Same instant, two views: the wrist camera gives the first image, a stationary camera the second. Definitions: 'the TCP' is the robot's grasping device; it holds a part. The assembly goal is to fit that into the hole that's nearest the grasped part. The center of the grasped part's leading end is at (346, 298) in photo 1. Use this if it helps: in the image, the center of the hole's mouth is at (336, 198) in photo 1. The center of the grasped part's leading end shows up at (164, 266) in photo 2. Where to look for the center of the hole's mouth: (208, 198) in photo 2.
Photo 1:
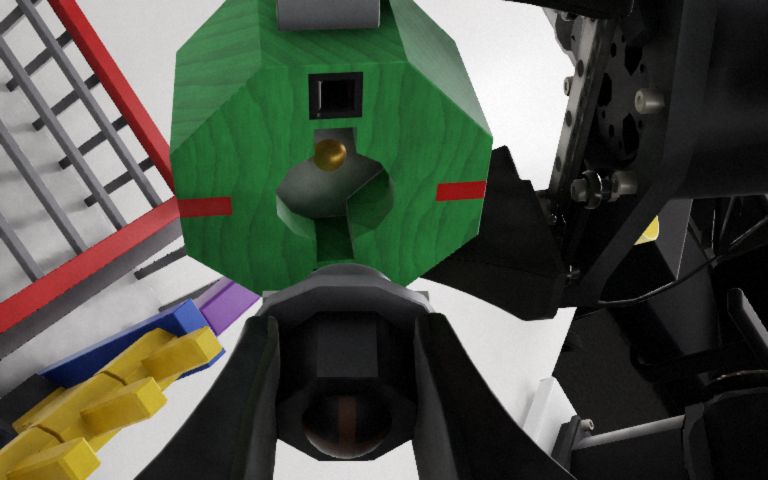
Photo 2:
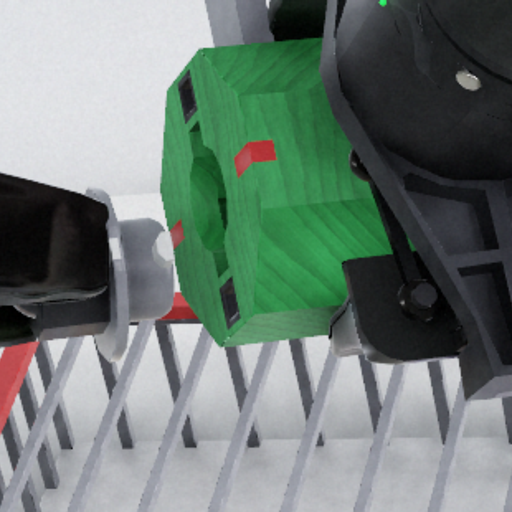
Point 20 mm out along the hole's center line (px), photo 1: (346, 264)
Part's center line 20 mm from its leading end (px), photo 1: (346, 371)
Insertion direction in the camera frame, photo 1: [-0.14, -0.69, 0.71]
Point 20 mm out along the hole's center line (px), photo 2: (129, 207)
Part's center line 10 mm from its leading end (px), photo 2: (122, 271)
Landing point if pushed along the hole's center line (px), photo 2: (222, 260)
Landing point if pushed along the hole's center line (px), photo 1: (339, 250)

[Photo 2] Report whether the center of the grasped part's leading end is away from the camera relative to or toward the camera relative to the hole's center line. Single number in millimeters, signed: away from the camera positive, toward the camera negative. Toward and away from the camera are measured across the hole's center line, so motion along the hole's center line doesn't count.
-5

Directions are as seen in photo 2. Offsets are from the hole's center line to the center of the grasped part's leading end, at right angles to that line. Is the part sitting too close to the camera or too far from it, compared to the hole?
Too close

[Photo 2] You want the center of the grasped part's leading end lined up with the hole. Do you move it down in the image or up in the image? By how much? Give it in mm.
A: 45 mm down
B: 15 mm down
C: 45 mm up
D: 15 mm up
D

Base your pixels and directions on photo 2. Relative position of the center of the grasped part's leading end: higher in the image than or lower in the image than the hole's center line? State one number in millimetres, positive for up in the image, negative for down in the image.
-15

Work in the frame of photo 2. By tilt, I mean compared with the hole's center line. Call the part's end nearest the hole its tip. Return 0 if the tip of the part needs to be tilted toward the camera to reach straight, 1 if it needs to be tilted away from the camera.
1

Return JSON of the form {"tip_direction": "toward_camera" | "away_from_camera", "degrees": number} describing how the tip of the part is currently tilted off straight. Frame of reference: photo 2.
{"tip_direction": "toward_camera", "degrees": 6}
